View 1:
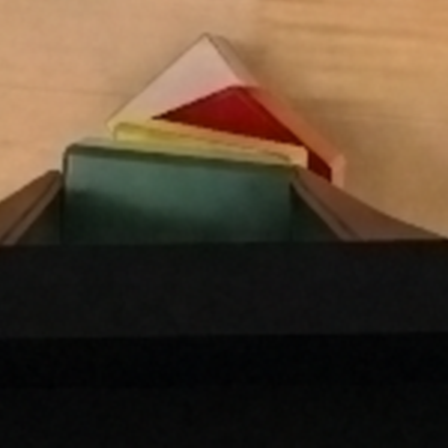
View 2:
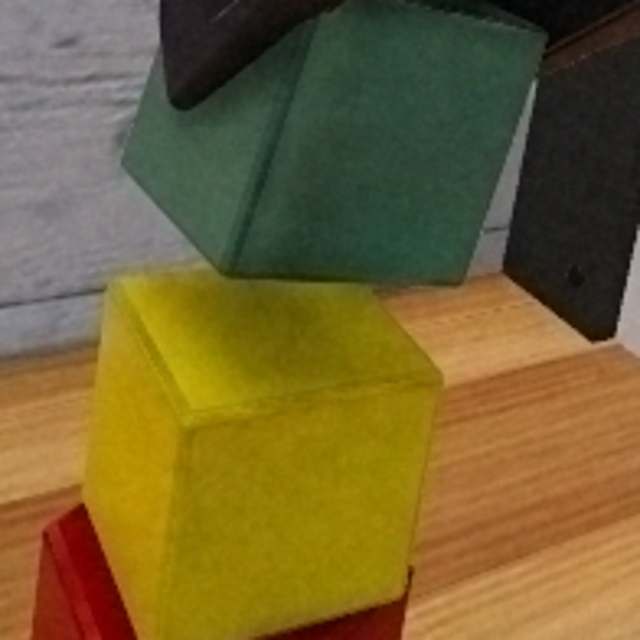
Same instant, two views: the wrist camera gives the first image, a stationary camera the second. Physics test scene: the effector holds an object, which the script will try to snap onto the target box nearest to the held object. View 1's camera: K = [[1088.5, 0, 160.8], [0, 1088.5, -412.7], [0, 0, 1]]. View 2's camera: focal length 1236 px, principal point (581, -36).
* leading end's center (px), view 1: (171, 258)
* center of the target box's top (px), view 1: (188, 247)
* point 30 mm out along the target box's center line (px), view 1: (143, 277)
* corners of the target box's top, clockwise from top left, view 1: (114, 122), (294, 158), (269, 387), (79, 337)
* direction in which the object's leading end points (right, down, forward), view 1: [0.00, 0.42, 0.91]
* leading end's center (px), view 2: (288, 229)
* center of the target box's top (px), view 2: (275, 322)
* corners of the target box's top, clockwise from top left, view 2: (108, 274), (342, 249), (449, 372), (184, 419)
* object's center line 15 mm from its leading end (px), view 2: (332, 100)
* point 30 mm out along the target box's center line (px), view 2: (313, 67)
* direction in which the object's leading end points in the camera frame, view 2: [-0.32, 0.94, 0.05]
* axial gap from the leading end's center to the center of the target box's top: 11 mm
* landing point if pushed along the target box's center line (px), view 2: (274, 323)
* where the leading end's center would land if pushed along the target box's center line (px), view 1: (186, 248)

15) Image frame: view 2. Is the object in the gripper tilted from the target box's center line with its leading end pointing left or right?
left

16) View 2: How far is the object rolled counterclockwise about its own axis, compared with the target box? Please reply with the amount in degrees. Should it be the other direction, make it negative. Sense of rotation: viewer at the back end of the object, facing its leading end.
4.7

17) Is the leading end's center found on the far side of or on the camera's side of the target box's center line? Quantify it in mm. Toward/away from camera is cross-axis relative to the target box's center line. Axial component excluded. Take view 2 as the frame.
0 mm

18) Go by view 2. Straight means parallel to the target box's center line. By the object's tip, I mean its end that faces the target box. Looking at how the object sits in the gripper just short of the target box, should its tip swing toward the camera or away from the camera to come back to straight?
Its tip should swing 6.9° away from the camera.

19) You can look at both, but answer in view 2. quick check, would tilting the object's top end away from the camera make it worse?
yes

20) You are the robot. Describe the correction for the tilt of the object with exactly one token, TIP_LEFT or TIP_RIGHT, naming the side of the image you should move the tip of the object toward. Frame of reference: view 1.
TIP_RIGHT

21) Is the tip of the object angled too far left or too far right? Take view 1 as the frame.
Too far left
